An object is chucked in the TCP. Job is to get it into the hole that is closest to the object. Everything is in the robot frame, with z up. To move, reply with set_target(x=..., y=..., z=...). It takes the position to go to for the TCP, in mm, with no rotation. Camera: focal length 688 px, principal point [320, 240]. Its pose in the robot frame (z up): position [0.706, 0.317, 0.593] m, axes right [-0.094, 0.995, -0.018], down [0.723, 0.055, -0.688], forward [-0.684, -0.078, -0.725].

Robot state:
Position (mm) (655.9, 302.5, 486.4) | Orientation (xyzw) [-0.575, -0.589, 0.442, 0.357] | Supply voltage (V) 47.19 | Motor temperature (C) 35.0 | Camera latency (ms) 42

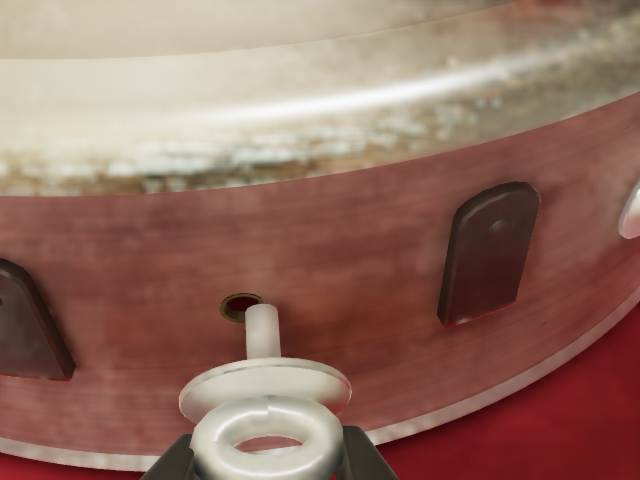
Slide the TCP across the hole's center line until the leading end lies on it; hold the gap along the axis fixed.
set_target(x=656.6, y=299.5, z=486.9)
